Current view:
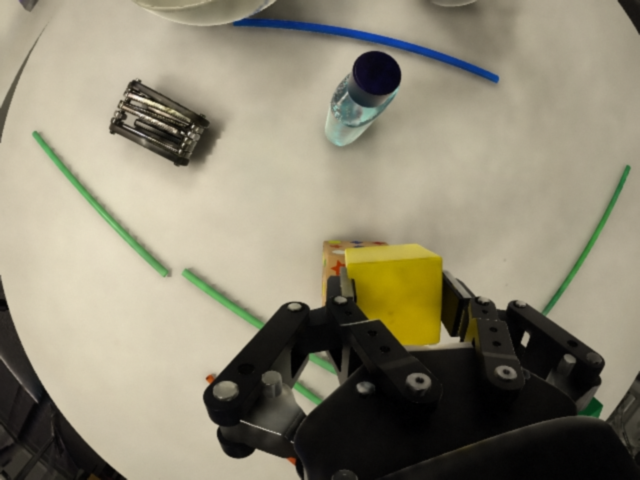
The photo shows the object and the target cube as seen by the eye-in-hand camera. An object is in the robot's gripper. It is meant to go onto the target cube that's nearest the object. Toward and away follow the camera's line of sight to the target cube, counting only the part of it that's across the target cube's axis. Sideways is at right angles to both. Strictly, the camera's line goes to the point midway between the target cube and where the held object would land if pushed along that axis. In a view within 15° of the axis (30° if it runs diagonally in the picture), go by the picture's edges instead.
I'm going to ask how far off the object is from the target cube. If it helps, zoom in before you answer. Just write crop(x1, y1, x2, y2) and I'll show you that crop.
crop(280, 160, 510, 390)
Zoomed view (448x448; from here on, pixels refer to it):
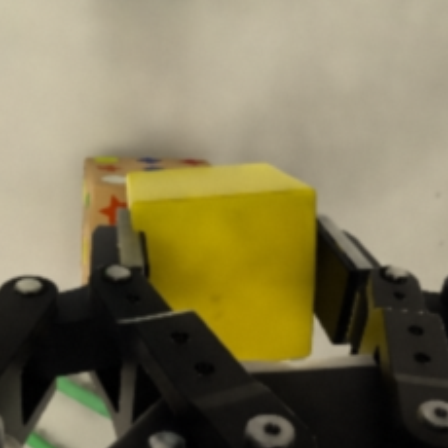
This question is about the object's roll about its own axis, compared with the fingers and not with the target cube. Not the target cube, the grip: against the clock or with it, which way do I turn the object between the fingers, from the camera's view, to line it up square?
with
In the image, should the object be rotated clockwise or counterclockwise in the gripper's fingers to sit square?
clockwise
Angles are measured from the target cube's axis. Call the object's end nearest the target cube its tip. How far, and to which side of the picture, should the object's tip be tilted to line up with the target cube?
2° to the left
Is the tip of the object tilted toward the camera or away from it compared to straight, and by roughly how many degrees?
Away from the camera, 5°
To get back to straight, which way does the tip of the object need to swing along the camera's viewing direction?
Toward the camera
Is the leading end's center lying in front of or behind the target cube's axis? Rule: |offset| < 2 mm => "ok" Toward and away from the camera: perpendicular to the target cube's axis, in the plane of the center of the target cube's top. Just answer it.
in front
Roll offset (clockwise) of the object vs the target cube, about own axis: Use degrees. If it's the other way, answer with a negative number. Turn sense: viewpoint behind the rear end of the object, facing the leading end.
-8
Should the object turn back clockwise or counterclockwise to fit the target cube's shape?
clockwise
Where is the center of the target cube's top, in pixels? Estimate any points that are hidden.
x=162, y=261
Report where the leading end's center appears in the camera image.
x=200, y=236
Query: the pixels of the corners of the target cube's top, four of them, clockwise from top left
x=92, y=185, x=243, y=192, x=223, y=328, x=82, y=325
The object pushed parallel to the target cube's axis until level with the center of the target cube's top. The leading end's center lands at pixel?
x=198, y=232
